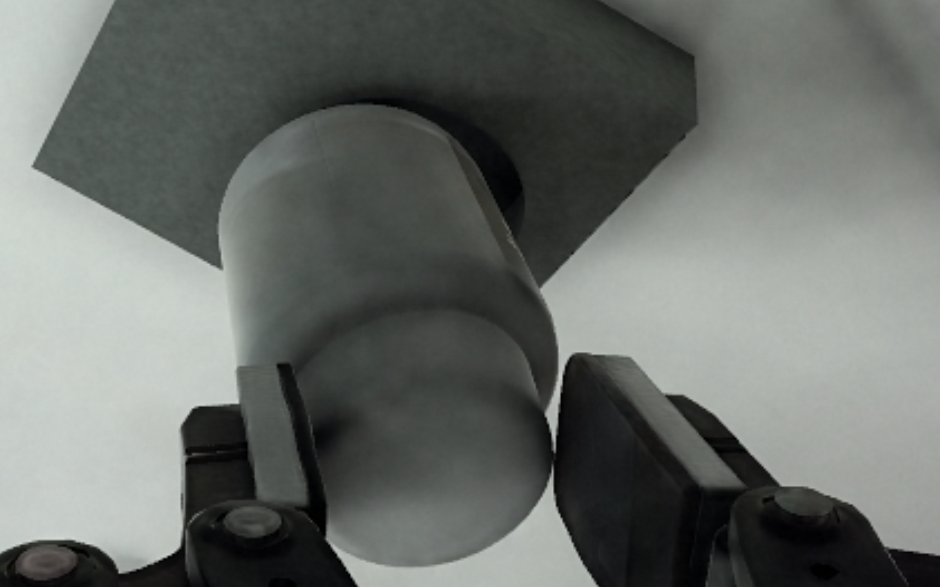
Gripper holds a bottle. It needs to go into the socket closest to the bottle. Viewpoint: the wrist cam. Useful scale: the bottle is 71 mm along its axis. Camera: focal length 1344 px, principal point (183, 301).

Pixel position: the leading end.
(349, 217)

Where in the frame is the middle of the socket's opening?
(390, 202)

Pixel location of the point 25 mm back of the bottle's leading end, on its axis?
(372, 289)

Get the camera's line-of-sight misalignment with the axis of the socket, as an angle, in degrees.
37°

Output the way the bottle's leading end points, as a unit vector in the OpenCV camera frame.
[-0.03, -0.49, 0.87]

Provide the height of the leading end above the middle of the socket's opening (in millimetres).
10.3 mm

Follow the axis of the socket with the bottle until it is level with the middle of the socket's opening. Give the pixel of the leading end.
(359, 181)

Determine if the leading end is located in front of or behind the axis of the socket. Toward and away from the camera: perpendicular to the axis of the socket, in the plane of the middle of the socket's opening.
In front

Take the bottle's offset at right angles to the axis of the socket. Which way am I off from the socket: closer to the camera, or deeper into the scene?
Closer to the camera.

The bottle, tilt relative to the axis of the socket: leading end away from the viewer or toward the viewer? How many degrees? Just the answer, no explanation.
Away, 14°

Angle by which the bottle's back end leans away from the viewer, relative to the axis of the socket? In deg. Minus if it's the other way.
-14
